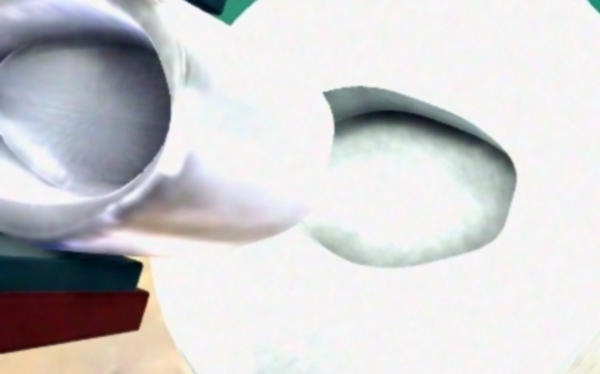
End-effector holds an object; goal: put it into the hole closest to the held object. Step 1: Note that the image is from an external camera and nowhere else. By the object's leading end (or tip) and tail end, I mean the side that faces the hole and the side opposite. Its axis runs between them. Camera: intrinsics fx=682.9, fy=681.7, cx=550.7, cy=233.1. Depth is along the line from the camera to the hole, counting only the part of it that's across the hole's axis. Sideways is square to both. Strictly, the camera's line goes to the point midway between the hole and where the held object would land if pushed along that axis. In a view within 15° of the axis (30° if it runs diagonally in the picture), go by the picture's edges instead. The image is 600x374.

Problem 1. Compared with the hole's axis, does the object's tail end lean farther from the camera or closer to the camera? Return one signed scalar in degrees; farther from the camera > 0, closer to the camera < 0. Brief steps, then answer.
Leading end at (171, 135)
10 mm back along its center line: (85, 109)
If it were straight, that would be at (96, 102)
The difference has a component of 6.3 px farther from the camera
At about 7.19 px/mm, that's 6.3 / 7.19 = 0.9 mm
Its tail end leans asin(0.9 / 10) = 5° that way, so its leading end points closer to the camera
Answer: +5

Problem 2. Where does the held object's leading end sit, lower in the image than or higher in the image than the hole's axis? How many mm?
lower, 7.8 mm

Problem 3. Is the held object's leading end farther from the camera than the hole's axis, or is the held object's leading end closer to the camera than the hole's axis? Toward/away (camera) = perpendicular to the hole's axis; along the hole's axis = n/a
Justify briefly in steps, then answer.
Leading end at (171, 135), hole at (374, 175)
Gap along the axis ≈ 34.5 mm
Pushed straight in, it lands at (332, 207)
Its miss has a component of 22.0 px farther from the camera
Scale that way ≈ 5.26 px/mm
Offset = 22.0 / 5.26 = 4.2 mm
Answer: farther

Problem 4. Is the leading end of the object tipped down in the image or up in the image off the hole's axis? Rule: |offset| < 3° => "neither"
up

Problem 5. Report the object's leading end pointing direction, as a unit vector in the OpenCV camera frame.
[0.37, 0.14, 0.92]

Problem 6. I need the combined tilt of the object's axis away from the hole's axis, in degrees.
8°
